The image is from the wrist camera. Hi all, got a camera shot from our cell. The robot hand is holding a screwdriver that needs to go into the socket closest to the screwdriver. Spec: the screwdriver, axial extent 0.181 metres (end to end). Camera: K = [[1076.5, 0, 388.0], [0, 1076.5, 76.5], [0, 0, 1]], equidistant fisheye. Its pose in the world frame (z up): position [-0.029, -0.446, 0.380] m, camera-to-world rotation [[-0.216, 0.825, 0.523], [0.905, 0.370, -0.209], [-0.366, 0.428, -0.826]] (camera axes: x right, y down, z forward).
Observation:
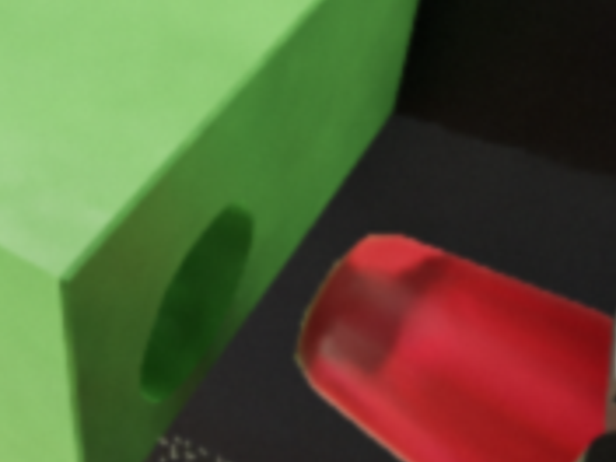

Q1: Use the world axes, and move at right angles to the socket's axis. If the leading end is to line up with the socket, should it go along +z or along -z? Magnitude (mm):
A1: 3 mm +z
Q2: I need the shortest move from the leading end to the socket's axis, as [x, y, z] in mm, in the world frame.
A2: [8.2, 0.0, 2.9]
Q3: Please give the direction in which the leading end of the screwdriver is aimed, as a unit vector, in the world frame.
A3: [-0.15, -0.99, 0.00]
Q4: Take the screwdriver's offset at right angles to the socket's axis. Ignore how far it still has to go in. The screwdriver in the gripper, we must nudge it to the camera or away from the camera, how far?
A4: Away from the camera, 4 mm.
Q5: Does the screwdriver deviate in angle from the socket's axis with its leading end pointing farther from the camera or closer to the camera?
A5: closer
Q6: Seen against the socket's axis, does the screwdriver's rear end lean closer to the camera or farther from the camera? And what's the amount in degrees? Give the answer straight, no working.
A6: 6° farther
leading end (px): (321, 290)
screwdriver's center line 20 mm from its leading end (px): (466, 375)
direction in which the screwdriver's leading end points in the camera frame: [-0.86, -0.49, 0.13]
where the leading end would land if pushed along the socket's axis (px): (218, 242)
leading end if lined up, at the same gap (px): (299, 351)
